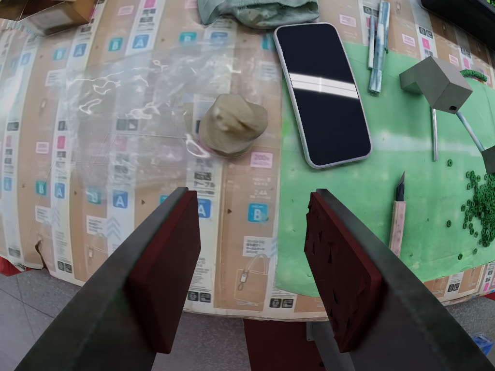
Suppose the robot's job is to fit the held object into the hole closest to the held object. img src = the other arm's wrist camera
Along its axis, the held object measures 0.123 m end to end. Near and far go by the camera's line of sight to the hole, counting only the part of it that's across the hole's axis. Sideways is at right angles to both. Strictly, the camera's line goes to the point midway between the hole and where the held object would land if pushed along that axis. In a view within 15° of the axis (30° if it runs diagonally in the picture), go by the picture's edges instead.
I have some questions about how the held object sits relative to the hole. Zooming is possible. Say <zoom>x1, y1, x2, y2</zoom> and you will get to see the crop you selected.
<zoom>395, 60, 495, 160</zoom>
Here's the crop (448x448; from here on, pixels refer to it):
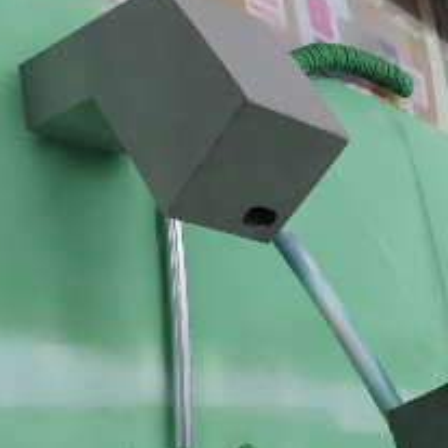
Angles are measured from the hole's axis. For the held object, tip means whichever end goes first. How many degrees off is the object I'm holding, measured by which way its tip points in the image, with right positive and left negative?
-6°
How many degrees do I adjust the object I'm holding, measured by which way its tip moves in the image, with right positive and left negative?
6°
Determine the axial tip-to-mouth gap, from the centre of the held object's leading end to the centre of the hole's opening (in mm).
6
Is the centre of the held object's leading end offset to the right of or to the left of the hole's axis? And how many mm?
3 mm right
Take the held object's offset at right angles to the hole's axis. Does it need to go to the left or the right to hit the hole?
left
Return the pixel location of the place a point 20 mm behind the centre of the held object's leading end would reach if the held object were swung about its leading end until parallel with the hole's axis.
(318, 301)
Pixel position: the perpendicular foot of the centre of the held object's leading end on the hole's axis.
(270, 236)
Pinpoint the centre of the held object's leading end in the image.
(282, 236)
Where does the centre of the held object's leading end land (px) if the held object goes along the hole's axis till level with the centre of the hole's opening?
(271, 217)
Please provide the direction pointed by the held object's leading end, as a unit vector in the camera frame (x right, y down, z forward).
[-0.11, -0.86, 0.49]
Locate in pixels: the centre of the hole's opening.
(259, 217)
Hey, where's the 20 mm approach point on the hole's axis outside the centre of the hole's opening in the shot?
(295, 281)
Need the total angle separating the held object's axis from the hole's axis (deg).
8
